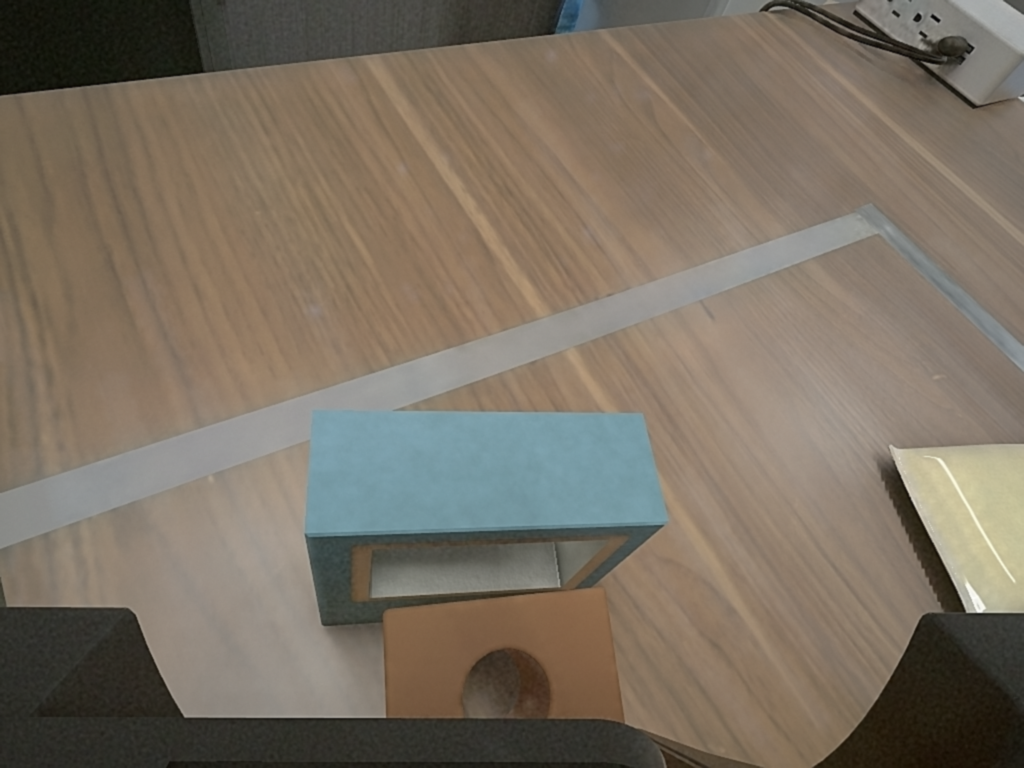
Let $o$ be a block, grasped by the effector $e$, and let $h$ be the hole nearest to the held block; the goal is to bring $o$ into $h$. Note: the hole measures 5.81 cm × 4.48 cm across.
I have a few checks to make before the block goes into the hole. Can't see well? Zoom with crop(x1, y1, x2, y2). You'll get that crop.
crop(300, 348, 720, 768)
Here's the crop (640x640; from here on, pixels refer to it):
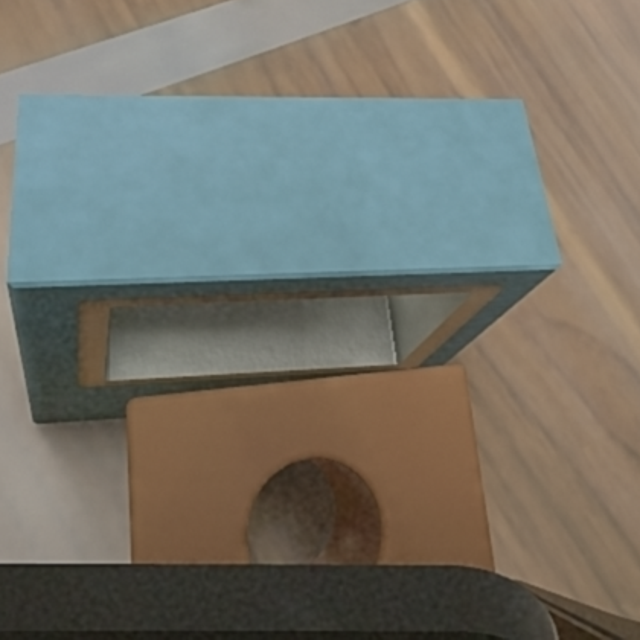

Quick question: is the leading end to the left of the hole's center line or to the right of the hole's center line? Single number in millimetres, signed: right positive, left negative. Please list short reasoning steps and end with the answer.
Leading end at (285, 385), hole at (276, 339)
Gap along the axis ≈ 7.7 mm
Pushed straight in, it lands at (281, 340)
Its miss has a component of 5.2 px right
Scale that way ≈ 5.7 px/mm
Offset = 5.2 / 5.7 = 0.9 mm
So: 0.9

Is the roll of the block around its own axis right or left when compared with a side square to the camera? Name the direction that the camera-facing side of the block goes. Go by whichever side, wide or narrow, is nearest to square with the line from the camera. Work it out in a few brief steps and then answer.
Across its leading end, its midline runs from (128, 401) to (432, 369)
Square to the camera, that would run from (129, 401) to (436, 368)
So it's rolled about 8° right
So: right

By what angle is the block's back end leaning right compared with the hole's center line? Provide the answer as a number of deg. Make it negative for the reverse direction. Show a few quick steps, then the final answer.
Leading end at (285, 385)
20 mm back along its center line: (295, 512)
If it were straight, that would be at (295, 512)
The difference has a component of 0.4 px right
At about 6.14 px/mm, that's 0.4 / 6.14 = 0.1 mm
Its back end leans asin(0.1 / 20) = 0° that way
So: 0

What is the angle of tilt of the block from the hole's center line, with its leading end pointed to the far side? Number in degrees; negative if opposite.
-11

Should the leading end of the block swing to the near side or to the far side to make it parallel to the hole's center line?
far side

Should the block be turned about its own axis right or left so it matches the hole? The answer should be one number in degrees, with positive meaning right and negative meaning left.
3
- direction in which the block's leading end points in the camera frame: [-0.10, -0.93, 0.34]
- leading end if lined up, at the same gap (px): (279, 384)
